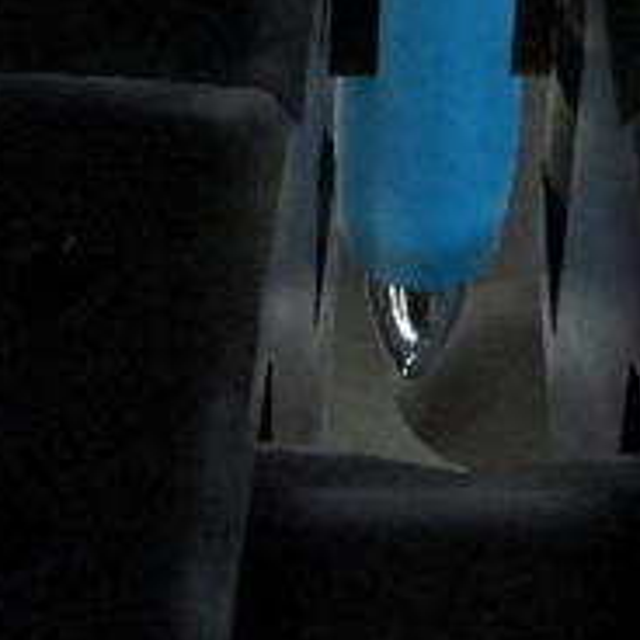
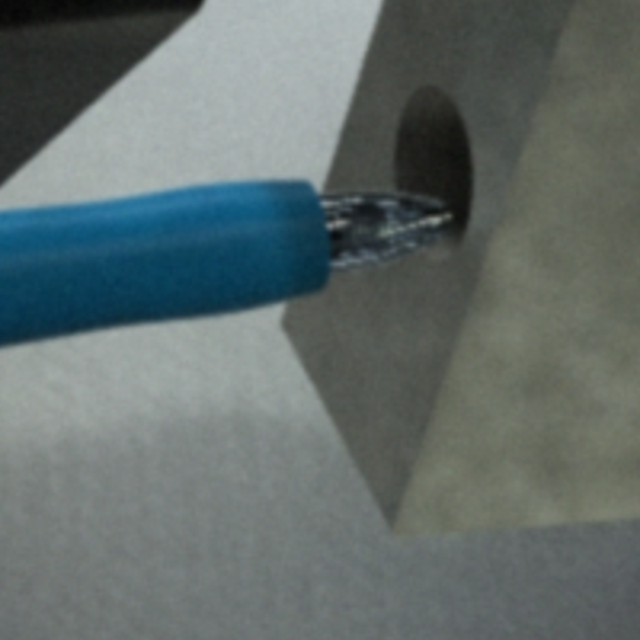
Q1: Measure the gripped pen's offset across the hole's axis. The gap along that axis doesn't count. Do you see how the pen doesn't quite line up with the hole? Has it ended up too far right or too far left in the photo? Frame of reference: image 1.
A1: It's ended up too far left.
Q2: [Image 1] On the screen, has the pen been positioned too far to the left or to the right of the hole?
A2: It has been positioned too far to the left.
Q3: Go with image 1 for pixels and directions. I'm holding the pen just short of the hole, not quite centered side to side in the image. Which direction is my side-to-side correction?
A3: Rightward.
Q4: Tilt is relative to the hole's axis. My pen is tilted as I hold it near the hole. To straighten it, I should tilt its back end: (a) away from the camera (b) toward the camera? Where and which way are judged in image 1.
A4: b
